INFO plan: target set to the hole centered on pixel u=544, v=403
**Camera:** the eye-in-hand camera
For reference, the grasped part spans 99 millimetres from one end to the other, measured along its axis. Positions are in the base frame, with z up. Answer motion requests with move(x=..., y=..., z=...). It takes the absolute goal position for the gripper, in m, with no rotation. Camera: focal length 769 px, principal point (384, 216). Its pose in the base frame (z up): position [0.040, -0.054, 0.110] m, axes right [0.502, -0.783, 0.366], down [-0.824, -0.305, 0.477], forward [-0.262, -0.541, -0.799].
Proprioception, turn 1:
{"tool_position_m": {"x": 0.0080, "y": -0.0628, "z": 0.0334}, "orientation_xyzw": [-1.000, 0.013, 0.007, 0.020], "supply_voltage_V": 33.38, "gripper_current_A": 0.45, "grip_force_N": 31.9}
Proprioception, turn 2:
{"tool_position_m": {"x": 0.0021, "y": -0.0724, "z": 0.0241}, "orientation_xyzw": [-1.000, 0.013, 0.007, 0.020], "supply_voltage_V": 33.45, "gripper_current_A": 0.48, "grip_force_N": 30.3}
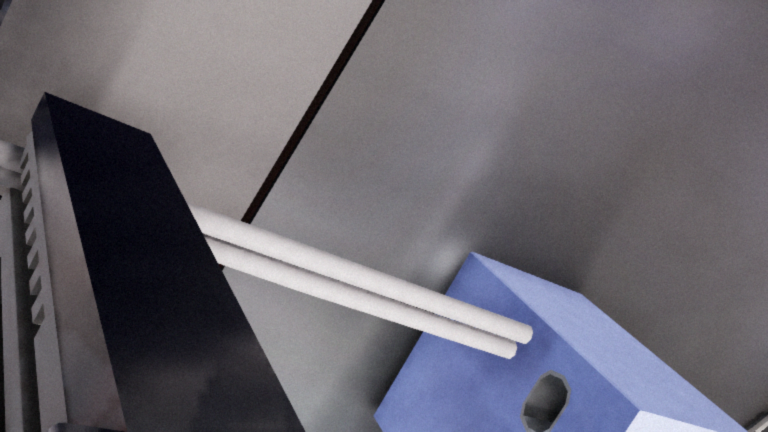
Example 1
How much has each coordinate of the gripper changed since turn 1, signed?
{"x": -0.0059, "y": -0.0096, "z": -0.0093}
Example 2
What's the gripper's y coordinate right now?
-0.0724 m
